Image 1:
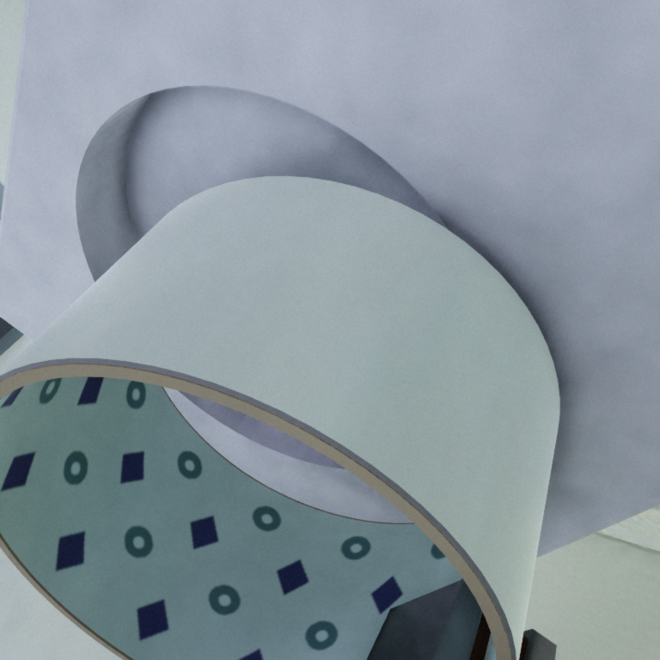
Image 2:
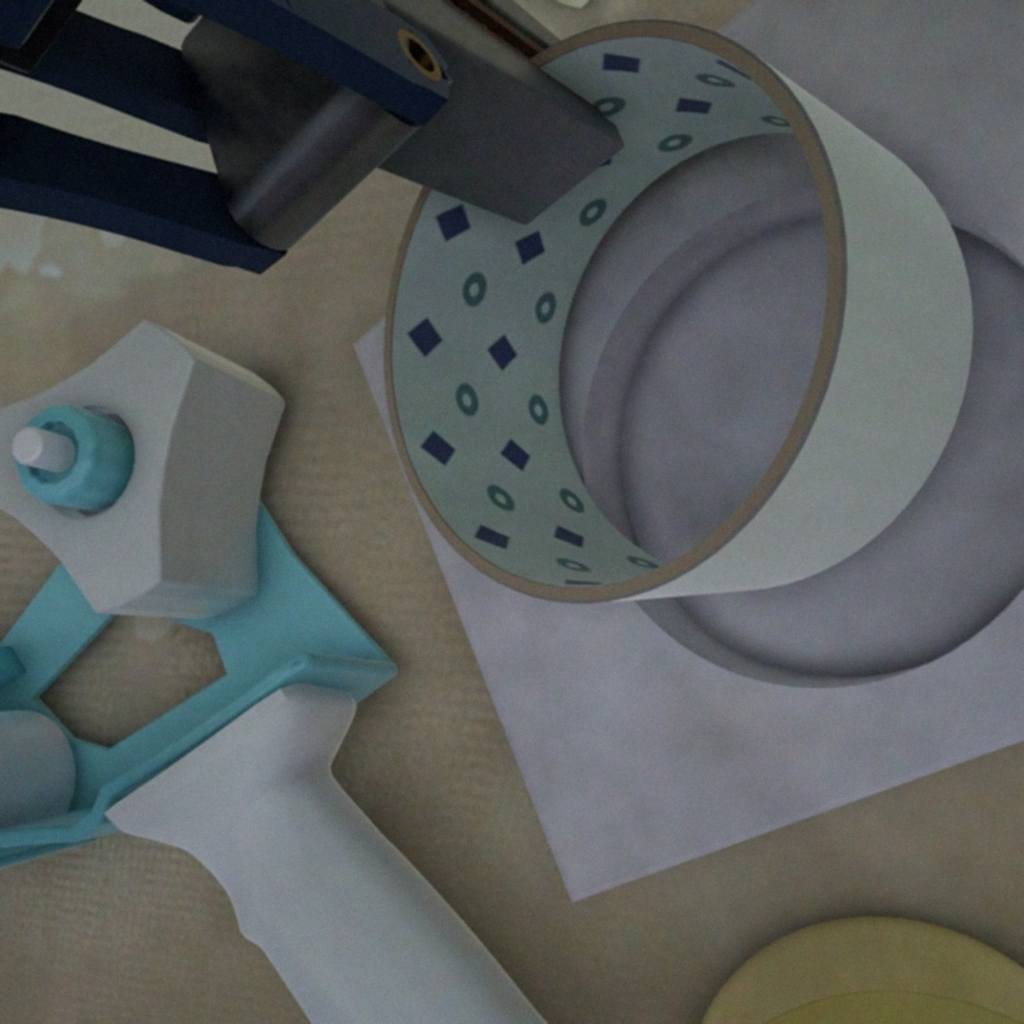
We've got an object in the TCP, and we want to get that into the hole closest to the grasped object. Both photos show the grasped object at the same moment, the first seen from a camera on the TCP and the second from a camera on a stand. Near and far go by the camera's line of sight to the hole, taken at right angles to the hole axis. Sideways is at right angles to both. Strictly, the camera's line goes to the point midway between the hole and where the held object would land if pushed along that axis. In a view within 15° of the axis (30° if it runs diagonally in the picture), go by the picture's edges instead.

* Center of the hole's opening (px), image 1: (266, 310)
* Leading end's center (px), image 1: (326, 381)
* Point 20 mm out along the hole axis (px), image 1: (208, 382)
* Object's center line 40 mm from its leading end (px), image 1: (227, 566)
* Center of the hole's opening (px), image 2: (796, 437)
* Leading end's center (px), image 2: (729, 358)
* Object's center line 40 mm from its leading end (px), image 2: (587, 322)
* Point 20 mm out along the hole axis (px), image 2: (751, 427)
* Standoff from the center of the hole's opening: 6.4 mm
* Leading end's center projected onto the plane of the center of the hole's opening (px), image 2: (743, 363)
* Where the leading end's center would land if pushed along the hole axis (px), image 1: (341, 358)
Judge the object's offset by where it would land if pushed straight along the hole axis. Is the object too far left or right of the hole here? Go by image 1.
right
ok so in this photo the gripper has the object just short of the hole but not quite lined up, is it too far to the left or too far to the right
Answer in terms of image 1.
too far to the right
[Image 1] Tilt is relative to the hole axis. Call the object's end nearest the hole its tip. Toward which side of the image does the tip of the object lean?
Left
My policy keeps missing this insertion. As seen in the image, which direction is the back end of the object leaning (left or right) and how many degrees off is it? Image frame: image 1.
Right, 3 degrees
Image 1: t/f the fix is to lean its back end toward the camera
false
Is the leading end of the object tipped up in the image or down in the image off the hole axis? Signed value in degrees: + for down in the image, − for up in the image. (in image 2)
-2
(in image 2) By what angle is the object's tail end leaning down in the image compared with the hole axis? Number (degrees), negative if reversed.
2
